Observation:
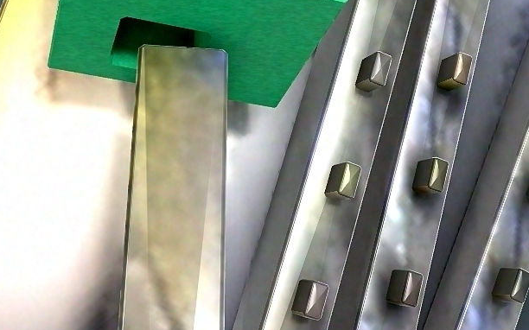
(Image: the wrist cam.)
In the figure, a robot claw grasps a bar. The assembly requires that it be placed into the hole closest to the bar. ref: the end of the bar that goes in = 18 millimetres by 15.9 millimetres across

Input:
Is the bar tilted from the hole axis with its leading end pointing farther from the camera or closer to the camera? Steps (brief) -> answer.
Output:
Leading end at [181, 64]
50 mm back along its center line: [171, 303]
If it were straight, that would be at [170, 295]
The difference has a component of 9.9 px farther from the camera
At about 1.88 px/mm, that's 9.9 / 1.88 = 5.3 mm
Its rear end leans asin(5.3 / 50) = 6° that way, so its leading end points closer to the camera
Answer: closer

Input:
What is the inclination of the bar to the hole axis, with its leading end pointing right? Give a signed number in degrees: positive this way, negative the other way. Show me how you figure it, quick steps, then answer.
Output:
Leading end at [181, 64]
50 mm back along its center line: [171, 303]
If it were straight, that would be at [170, 295]
The difference has a component of 1.5 px right
At about 5.63 px/mm, that's 1.5 / 5.63 = 0.3 mm
Its rear end leans asin(0.3 / 50) = 0° that way
Answer: 0

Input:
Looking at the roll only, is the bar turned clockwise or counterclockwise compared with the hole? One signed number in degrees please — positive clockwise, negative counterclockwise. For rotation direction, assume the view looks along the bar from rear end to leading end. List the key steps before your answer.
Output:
Across its leading end, its midline runs from [138, 61] to [224, 67]
Matched to the hole, that would run from [139, 57] to [222, 71]
So it's rolled about 11° counterclockwise
Answer: -11

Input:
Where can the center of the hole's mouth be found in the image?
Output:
[158, 49]

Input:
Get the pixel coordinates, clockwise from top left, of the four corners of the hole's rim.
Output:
[121, 15], [213, 33], [191, 79], [107, 63]

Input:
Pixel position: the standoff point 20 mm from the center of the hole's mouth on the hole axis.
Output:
[153, 129]

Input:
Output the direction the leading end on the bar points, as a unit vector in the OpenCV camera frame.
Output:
[0.02, -0.90, 0.43]

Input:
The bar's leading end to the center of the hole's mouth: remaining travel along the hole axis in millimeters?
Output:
3.7 mm

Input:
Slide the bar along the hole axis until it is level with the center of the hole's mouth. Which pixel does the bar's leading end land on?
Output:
[182, 50]

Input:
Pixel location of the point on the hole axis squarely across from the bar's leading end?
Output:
[157, 63]

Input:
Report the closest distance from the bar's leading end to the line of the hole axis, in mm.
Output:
5.0 mm
